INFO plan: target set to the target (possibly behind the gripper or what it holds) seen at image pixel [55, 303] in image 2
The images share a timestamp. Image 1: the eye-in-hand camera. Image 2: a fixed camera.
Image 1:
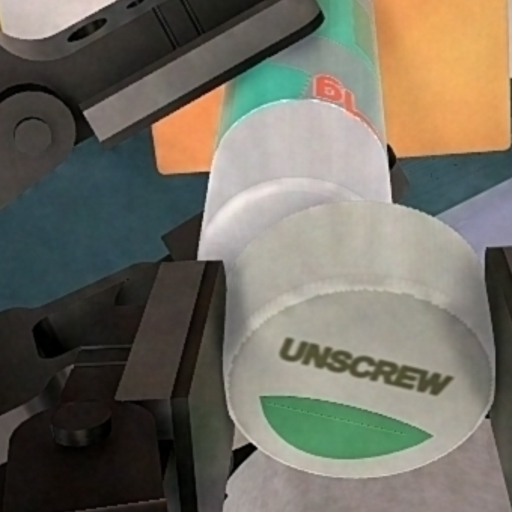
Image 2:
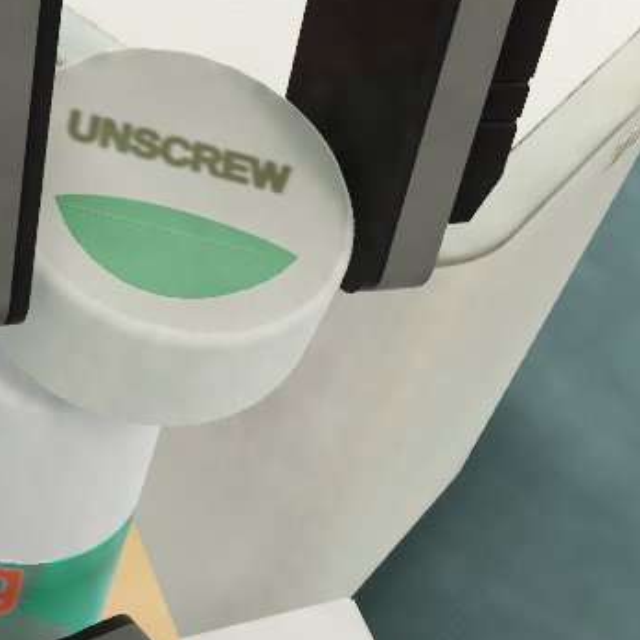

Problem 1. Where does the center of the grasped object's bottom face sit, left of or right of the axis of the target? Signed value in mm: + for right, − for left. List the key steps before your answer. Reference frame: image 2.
Leading end at x=145, y=274, target at x=55, y=303
Gap along the axis ≈ 5.0 mm
Pushed straight on, it lands at x=136, y=311
Its miss has a component of 79.9 px right
Scale that way ≈ 11.12 px/mm
Offset = 79.9 / 11.12 = 7.2 mm
Final answer: 7.2

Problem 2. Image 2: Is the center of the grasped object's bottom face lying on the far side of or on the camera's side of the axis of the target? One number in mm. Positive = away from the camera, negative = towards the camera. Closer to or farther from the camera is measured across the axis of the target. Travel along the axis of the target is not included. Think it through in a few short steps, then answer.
Image 2: leading end at x=145, y=274, target at x=55, y=303
Image 1: leading end at x=356, y=304, target at x=297, y=271
Let g be the gap along the axis, d the offset away from image 2's camera, and s the offset to the right in image 2
s ≈ 7.2 mm
In image 2 it looks 4.3 mm out along the axis: 0.68 g + 0.73 d - 0.02 s = 4.3
In image 1 it looks 3.6 mm out along the axis: 0.51 g - 0.81 d + 0.29 s = 3.6
Solving: g = 5.1 mm, d = 1.3 mm
Final answer: 1.3

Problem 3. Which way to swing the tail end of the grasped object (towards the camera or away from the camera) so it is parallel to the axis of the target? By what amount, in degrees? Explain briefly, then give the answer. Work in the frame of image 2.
If it were straight, the grasped object would be seen about 45° from end-on
It's seen about 36° from end-on
Its tail end leans 45 - 36 = 9° towards the camera, so its leading end points away from the camera
Final answer: away, 9 degrees

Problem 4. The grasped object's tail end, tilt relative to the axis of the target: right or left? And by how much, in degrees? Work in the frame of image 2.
right, 5 degrees
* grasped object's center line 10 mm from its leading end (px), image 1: x=359, y=363
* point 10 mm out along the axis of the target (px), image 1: x=295, y=316
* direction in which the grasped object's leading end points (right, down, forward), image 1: [-0.04, -0.60, 0.80]
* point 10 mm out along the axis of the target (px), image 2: x=72, y=227
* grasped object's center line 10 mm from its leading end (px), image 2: x=172, y=211
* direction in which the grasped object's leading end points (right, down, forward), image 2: [-0.37, 0.50, 0.78]
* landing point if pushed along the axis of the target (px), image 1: x=356, y=281

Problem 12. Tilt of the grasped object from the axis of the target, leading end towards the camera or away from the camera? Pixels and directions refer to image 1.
towards

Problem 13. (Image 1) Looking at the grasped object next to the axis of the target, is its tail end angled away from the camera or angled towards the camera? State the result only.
away
